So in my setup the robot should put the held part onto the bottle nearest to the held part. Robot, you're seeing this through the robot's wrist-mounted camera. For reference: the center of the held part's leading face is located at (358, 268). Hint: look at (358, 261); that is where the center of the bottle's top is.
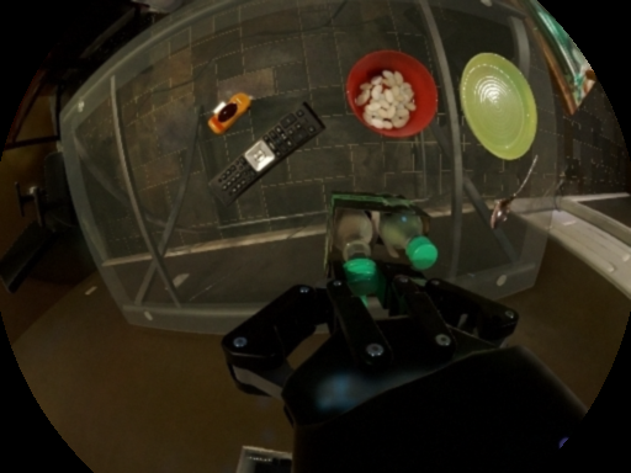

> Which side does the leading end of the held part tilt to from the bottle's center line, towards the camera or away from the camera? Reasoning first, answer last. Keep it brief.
If it were straight, the held part would be seen about 32° from end-on
It's seen about 59° from end-on
Its tail end leans 59 - 32 = 27° away from the camera, so its leading end points towards the camera
Final answer: towards
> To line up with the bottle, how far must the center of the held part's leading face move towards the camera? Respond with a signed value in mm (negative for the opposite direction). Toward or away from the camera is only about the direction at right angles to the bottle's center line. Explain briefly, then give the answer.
Leading end at (358, 268), bottle at (358, 261)
Gap along the axis ≈ 28.4 mm
Pushed straight on, it lands at (354, 250)
Its miss has a component of 11.4 px towards the camera
Scale that way ≈ 1.04 px/mm
Offset = 11.4 / 1.04 = 11.0 mm
Final answer: -11.0
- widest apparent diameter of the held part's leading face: 36 px
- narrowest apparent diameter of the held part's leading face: 19 px
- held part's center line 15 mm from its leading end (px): (360, 286)
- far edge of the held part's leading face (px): (360, 276)
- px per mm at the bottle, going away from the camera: 1.0
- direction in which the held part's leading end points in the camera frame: [0.00, -0.77, 0.64]
